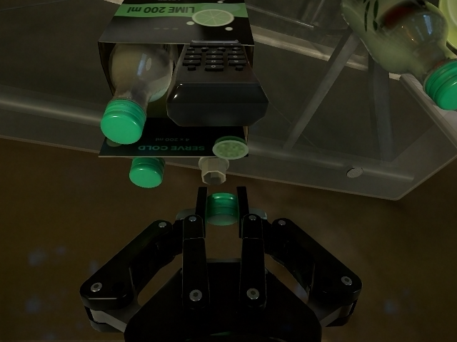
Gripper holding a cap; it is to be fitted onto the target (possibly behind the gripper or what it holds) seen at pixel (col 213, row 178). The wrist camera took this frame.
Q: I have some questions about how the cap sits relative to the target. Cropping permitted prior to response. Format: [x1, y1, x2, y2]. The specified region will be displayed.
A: [170, 130, 270, 230]
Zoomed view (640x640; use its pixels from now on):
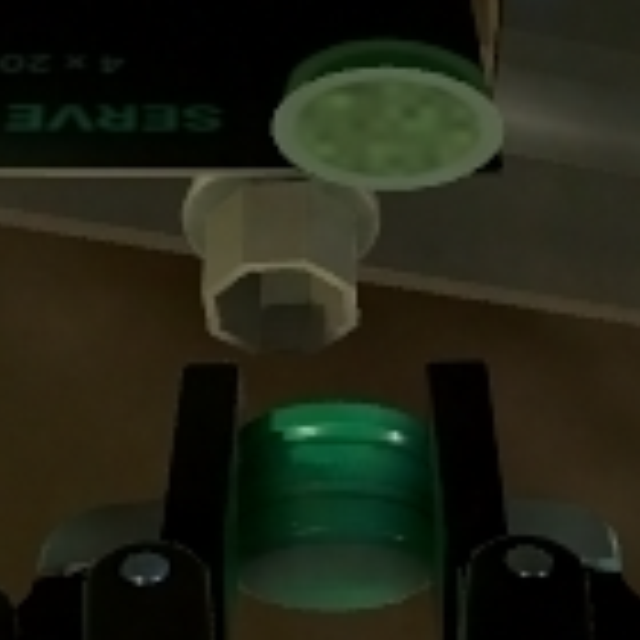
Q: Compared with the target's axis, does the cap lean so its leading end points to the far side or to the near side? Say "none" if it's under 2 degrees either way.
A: Near side
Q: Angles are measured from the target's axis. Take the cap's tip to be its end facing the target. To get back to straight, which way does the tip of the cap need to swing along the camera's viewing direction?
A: Away from the camera
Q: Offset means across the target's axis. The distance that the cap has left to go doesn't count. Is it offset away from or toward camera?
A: Away
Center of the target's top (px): (281, 309)
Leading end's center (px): (333, 447)
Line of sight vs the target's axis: 52 degrees
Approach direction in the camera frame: [-0.03, -0.77, 0.64]
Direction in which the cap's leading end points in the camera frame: [-0.02, -0.85, 0.52]
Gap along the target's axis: 19 mm
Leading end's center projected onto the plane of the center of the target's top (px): (330, 326)
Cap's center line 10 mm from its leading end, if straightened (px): (335, 518)
